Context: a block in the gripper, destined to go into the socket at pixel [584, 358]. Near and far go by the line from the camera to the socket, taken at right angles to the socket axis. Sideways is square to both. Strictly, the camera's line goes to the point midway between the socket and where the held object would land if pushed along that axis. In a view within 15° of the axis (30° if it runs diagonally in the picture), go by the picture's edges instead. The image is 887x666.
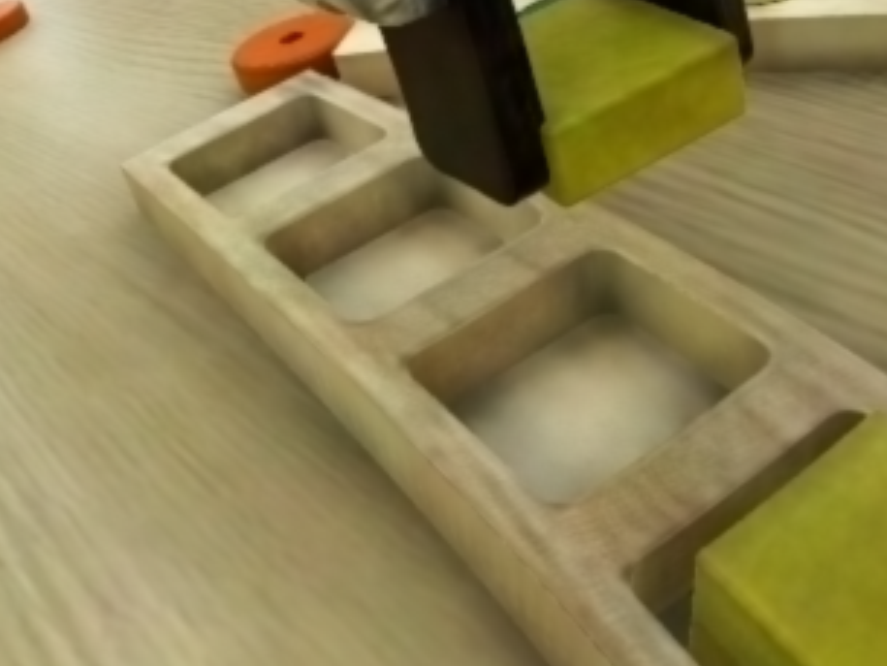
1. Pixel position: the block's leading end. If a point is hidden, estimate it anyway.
[592, 122]

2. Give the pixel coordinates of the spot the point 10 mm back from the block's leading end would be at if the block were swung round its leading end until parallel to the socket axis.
[577, 51]

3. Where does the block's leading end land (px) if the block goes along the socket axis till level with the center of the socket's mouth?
[616, 283]

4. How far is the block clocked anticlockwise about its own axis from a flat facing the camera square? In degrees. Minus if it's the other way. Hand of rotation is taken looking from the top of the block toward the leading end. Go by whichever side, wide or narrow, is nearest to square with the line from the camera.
31

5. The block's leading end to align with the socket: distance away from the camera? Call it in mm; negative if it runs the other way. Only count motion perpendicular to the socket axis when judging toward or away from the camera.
-16

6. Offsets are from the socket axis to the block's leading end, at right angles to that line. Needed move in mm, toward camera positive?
16 mm

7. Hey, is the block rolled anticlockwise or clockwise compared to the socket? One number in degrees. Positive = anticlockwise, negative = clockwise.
-6

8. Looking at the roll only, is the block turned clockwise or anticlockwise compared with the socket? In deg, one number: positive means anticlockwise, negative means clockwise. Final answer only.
-6

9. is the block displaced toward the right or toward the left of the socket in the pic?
toward the right

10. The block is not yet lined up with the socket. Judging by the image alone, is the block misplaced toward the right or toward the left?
Toward the right

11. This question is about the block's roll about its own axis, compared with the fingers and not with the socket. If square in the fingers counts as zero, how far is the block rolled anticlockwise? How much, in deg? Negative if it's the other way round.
-7

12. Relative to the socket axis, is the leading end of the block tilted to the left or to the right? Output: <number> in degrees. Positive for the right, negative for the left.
1
